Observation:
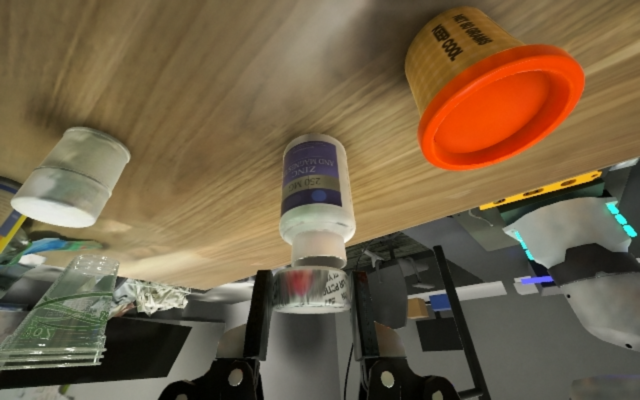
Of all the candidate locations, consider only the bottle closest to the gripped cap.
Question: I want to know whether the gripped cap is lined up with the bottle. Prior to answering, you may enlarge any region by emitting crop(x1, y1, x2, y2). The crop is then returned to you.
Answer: crop(270, 210, 390, 330)
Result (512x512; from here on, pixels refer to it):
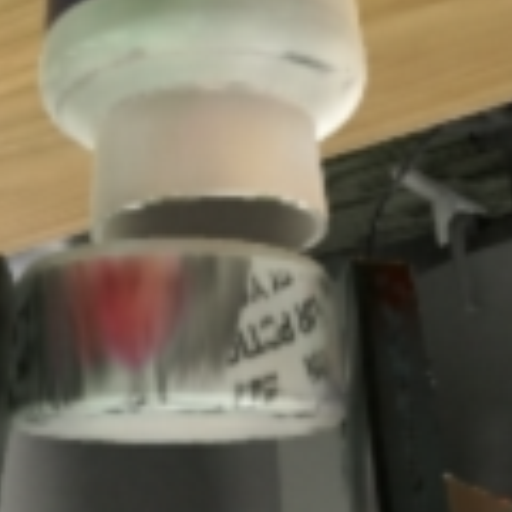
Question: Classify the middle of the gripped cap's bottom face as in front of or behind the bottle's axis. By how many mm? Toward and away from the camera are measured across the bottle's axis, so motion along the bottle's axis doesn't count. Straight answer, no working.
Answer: in front, 1.6 mm
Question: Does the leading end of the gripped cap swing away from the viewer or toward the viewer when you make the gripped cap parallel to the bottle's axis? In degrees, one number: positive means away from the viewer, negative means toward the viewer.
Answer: 3.7
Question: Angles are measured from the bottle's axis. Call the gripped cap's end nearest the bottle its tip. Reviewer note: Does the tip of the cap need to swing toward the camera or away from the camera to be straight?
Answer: The tip needs to swing 3.7° away from the camera.
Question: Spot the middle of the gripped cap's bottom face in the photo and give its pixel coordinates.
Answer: (173, 272)
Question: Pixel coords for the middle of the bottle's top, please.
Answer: (209, 235)
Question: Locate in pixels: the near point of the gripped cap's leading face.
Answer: (169, 234)
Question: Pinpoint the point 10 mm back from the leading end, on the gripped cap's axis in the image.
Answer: (173, 357)
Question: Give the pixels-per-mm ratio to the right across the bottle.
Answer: 7.7
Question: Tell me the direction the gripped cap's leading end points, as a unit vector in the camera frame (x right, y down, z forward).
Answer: [-0.02, -0.87, 0.49]
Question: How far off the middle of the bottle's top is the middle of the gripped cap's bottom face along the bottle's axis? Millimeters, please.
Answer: 5.1 mm
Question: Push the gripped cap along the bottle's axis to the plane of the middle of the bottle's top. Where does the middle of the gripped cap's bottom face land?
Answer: (172, 232)
